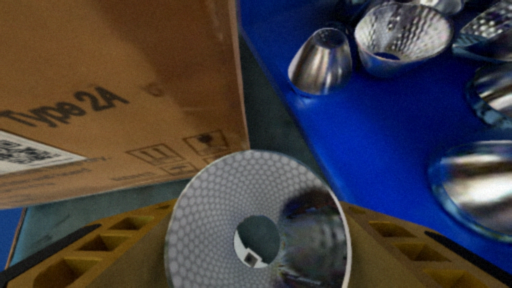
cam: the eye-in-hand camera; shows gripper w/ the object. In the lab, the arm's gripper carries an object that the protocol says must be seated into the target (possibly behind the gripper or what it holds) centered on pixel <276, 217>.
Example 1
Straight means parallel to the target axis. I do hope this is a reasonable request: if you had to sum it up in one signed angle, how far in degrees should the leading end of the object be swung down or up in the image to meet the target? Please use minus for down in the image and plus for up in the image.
+10°
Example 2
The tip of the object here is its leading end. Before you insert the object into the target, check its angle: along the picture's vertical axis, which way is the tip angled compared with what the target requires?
Down
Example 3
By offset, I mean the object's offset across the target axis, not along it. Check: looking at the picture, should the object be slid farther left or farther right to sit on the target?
Farther right
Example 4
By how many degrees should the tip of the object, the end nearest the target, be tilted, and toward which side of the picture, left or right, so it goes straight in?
4° to the right
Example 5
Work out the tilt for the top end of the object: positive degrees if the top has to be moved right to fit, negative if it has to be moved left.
-4°
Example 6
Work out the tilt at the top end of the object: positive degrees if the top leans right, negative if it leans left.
+4°
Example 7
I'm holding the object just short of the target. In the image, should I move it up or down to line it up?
up
